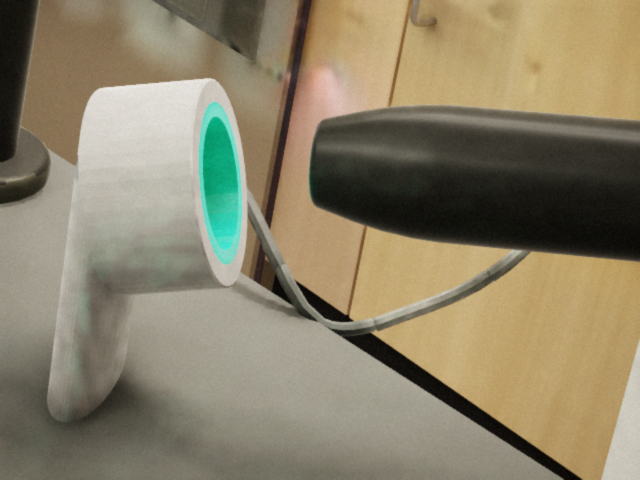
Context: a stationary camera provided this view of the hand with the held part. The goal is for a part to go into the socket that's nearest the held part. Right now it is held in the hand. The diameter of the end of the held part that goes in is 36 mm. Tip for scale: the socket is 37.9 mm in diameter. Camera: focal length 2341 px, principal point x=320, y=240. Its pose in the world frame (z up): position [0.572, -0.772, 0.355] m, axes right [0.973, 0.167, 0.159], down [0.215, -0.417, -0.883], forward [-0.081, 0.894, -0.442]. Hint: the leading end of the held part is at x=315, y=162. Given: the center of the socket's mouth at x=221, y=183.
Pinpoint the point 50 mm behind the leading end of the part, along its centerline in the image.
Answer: x=491, y=177

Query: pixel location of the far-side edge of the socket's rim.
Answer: x=237, y=181

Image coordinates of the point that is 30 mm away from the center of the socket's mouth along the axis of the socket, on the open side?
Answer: x=324, y=175

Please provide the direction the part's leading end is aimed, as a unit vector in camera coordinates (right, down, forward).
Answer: [-0.98, -0.09, 0.16]

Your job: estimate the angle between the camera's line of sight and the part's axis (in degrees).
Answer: 80°

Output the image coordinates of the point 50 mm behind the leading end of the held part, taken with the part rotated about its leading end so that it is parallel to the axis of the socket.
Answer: x=490, y=148

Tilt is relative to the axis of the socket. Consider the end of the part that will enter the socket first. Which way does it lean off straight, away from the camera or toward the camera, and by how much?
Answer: Toward the camera, 3°

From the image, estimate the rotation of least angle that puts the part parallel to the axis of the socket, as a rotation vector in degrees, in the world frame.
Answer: [0, -10, 1]

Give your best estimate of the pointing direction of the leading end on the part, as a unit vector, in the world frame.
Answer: [-0.99, 0.02, -0.15]

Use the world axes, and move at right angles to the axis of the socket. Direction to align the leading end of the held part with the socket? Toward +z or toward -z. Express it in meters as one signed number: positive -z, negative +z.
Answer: 0.0017

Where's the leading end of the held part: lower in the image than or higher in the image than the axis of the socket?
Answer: higher

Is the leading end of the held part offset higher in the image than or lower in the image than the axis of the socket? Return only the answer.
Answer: higher

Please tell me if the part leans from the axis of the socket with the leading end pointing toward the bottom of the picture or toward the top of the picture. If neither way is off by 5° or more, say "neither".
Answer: up

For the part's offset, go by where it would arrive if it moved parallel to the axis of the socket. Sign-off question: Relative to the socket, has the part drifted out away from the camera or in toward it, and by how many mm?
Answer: Out away from the camera, 4.5 mm
